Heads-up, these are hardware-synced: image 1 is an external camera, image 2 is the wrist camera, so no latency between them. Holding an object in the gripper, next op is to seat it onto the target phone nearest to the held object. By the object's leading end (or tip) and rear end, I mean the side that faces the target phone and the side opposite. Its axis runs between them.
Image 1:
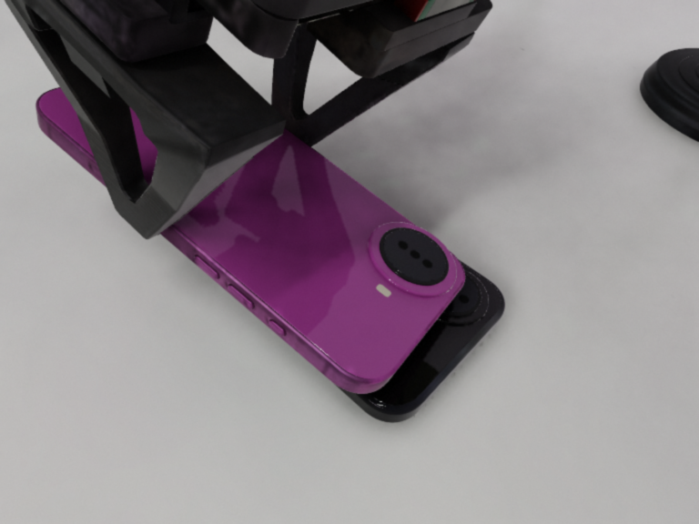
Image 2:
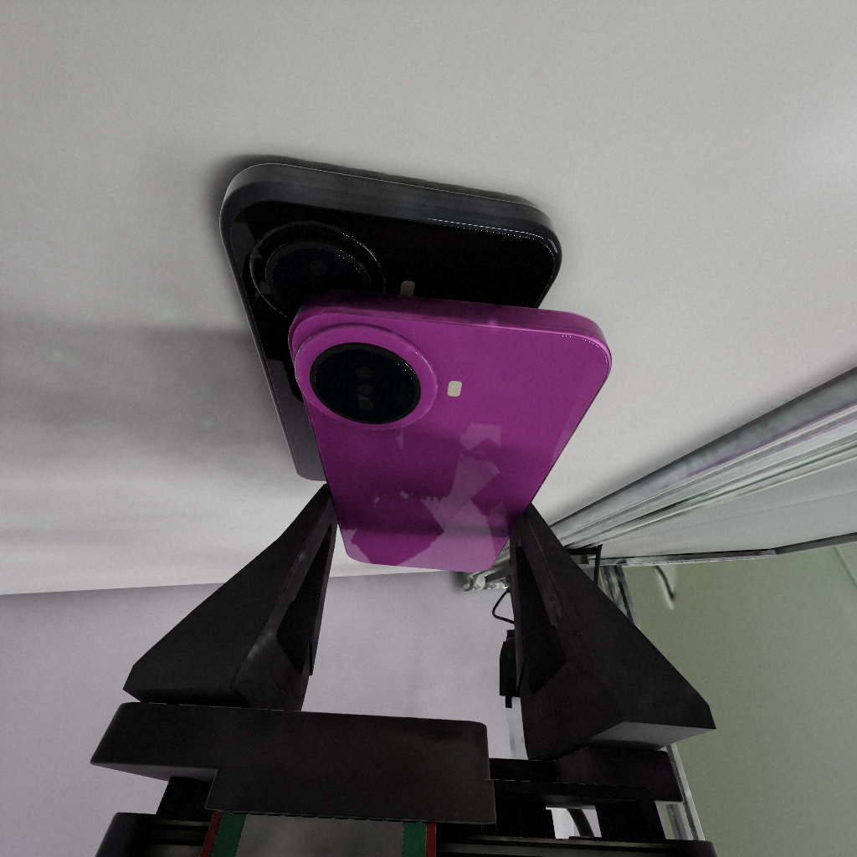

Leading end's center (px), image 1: (256, 203)
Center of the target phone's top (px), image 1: (311, 237)
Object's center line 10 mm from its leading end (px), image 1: (261, 182)
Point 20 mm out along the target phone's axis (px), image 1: (313, 199)
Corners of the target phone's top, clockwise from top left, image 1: (125, 185), (259, 123), (518, 296), (398, 427)
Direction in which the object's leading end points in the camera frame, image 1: [-0.33, 0.64, 0.70]
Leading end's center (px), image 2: (430, 480)
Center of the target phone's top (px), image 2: (380, 411)
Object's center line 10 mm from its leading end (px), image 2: (428, 505)
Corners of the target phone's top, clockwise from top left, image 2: (197, 177), (586, 236), (435, 482), (297, 482)
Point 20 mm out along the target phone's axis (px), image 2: (381, 463)
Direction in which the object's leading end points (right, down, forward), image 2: [0.06, -0.77, 0.63]
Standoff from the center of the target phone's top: 22 mm
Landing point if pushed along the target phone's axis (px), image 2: (425, 426)
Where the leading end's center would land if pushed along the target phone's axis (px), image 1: (258, 247)
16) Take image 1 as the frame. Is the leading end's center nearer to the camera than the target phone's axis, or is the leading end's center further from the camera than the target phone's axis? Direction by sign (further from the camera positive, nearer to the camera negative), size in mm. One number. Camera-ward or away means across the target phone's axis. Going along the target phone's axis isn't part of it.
-5
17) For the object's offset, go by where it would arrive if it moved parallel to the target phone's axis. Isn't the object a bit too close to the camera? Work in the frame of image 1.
Yes
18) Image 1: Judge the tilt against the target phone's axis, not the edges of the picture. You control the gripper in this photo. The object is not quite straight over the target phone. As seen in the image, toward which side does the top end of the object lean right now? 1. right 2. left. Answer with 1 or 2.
1
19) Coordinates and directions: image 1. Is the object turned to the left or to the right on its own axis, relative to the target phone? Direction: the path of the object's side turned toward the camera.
Right
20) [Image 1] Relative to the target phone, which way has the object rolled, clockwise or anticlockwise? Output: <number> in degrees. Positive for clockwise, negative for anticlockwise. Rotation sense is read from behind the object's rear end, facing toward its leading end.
-7.0
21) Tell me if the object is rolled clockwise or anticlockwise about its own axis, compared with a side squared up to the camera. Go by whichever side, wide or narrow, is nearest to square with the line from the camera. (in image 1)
Clockwise
